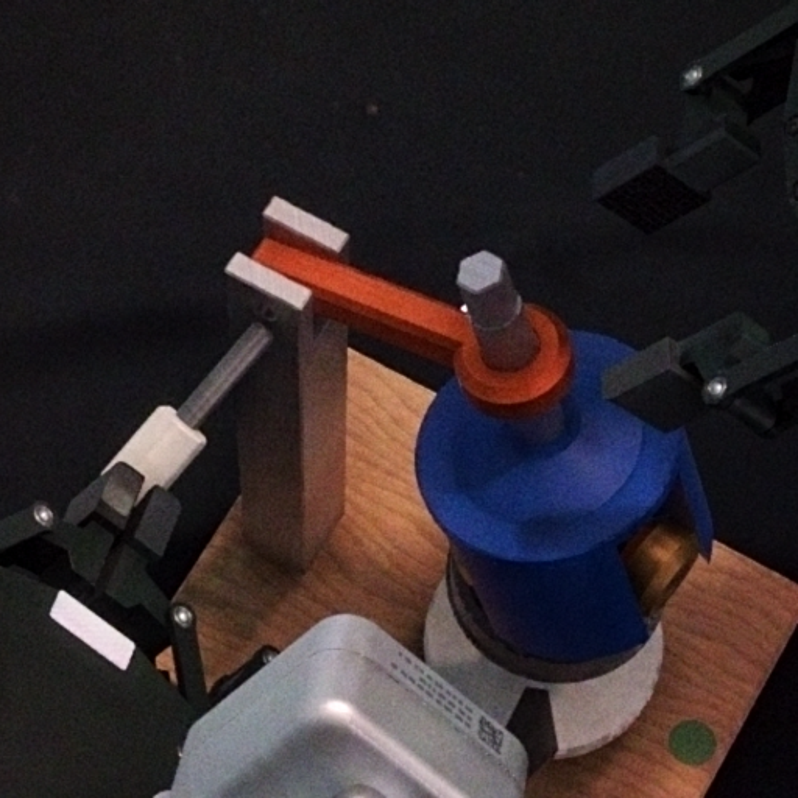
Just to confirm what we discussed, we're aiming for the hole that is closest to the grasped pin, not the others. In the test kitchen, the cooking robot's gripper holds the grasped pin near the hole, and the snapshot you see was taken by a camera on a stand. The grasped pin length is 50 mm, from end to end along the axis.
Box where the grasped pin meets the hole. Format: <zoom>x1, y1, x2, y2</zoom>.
<zoom>180, 270, 340, 430</zoom>
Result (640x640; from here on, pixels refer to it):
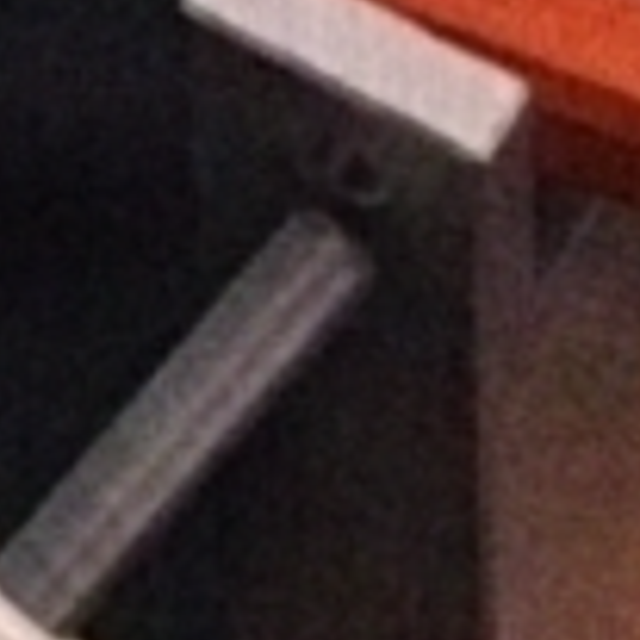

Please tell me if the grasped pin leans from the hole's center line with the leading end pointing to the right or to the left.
Right

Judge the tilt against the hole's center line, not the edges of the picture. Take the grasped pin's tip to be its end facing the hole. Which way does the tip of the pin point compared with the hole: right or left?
Right

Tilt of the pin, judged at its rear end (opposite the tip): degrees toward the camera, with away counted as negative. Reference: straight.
-26°
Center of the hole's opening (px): (332, 161)
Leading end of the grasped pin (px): (345, 237)
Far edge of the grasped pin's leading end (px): (349, 235)
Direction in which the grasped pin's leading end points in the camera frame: [0.66, -0.75, -0.07]
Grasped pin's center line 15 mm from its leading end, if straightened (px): (206, 443)
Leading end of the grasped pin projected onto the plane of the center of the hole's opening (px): (373, 195)
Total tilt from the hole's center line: 27°
